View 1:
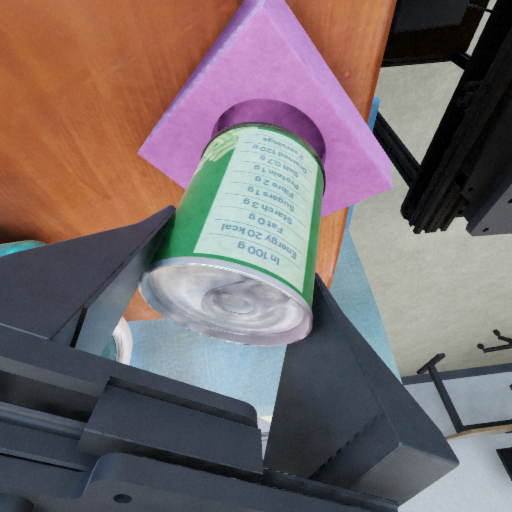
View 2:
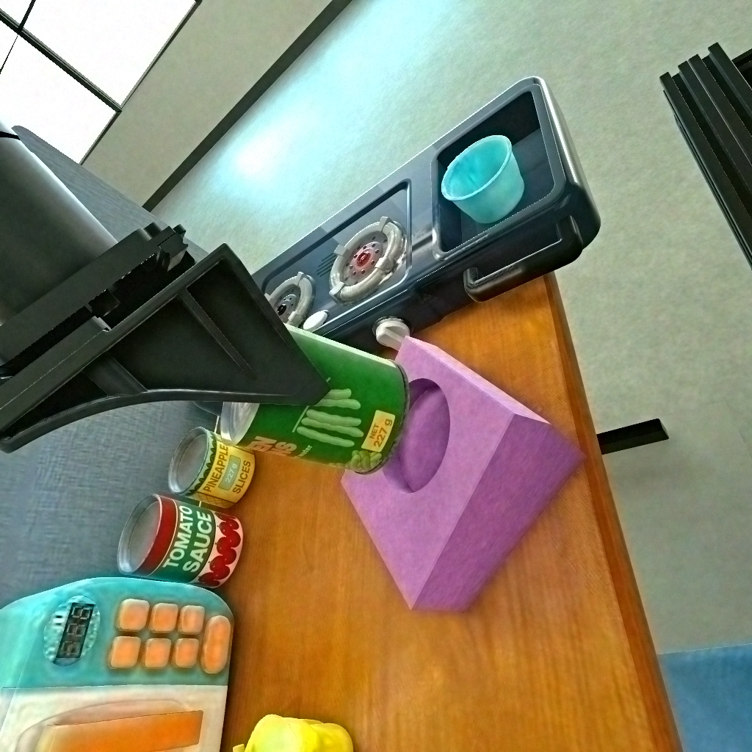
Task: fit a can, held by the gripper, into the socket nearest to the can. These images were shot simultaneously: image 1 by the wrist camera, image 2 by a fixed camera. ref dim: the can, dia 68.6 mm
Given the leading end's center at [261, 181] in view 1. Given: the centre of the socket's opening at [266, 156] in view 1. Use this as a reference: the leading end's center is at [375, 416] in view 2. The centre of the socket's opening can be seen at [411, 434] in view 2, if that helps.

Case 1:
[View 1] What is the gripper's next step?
Tilt the can's tail end 2° away from the camera, pivoting on its leading end. Shift the can 0.8 mm left and 5.6 mm away from the camera. Then guide it straight in.
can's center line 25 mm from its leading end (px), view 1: [252, 213]
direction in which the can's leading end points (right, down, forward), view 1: [0.20, -0.80, 0.56]
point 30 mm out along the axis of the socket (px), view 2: [370, 424]
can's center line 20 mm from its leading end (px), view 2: [345, 407]
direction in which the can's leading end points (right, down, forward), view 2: [0.84, 0.28, 0.46]
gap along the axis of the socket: 27.6 mm
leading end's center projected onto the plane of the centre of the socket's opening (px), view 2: [413, 425]
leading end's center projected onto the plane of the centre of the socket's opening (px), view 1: [270, 149]
